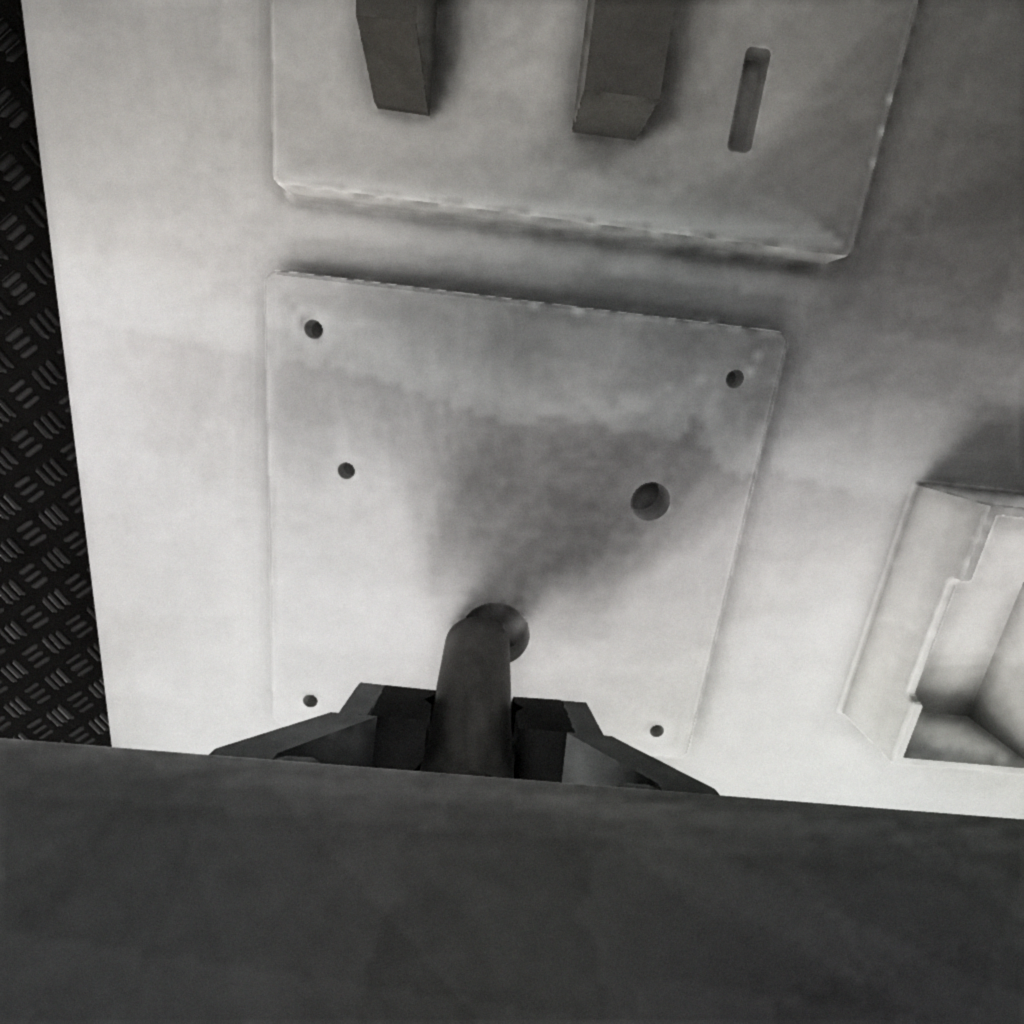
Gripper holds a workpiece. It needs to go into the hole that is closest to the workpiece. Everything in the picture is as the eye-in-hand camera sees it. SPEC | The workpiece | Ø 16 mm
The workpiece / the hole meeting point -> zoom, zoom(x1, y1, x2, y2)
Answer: zoom(310, 530, 620, 840)
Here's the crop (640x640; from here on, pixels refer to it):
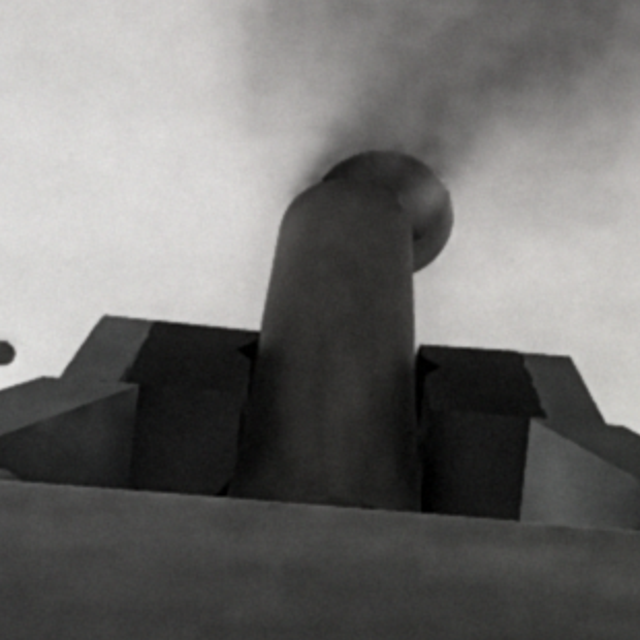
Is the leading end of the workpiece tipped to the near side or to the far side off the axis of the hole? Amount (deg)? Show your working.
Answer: Leading end at (345, 236)
30 mm back along its center line: (331, 410)
If it were straight, that would be at (328, 405)
The difference has a component of 4.7 px to the far side
At about 9.1 px/mm, that's 4.7 / 9.1 = 0.5 mm
Its back end leans asin(0.5 / 30) = 1° that way, so its leading end points to the near side
Answer: Near side, 1 deg
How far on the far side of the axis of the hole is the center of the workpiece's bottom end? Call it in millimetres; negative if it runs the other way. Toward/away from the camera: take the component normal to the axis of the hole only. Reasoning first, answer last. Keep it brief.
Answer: Leading end at (345, 236), hole at (382, 216)
Gap along the axis ≈ 0.7 mm
Pushed straight in, it lands at (345, 233)
Its miss has a component of 18.7 px to the far side
Scale that way ≈ 7.42 px/mm
Offset = 18.7 / 7.42 = 2.5 mm
Answer: 2.5
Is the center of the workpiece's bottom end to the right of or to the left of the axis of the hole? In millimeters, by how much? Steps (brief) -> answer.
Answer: Leading end at (345, 236), hole at (382, 216)
Gap along the axis ≈ 0.7 mm
Pushed straight in, it lands at (345, 233)
Its miss has a component of 35.0 px left
Scale that way ≈ 8.31 px/mm
Offset = 35.0 / 8.31 = 4.2 mm
Answer: Left, 4.2 mm
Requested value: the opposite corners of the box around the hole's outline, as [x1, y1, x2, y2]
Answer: [311, 151, 453, 279]
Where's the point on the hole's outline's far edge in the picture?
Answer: (377, 280)
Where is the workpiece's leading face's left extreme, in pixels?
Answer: (278, 232)
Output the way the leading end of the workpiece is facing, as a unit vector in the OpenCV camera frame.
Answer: [-0.02, -0.29, 0.96]
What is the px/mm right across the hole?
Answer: 8.3
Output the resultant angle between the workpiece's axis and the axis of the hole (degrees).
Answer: 1 deg
